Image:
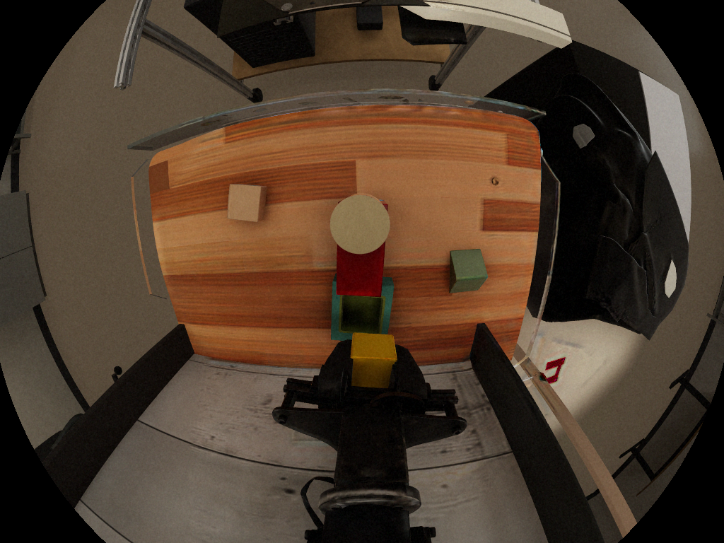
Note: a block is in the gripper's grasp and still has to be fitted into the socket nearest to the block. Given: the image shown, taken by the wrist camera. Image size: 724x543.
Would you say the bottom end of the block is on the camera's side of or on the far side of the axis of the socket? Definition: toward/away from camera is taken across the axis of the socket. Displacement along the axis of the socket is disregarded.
far side

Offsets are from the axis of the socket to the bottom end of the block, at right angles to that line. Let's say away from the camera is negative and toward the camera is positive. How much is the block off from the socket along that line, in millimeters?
-10.6 mm

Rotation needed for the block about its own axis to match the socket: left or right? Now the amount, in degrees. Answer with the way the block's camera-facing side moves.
0.5° right

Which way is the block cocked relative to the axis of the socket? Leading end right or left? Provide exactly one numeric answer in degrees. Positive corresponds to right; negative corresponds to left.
-0.3
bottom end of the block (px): (371, 349)
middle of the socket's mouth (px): (361, 315)
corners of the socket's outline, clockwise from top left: (342, 294), (383, 298), (379, 333), (340, 330)
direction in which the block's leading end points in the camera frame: [0.02, -0.32, 0.95]
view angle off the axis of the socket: 27.9°
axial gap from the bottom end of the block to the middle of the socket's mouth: 34.8 mm
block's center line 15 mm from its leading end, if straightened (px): (371, 362)
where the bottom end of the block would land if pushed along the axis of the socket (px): (371, 326)
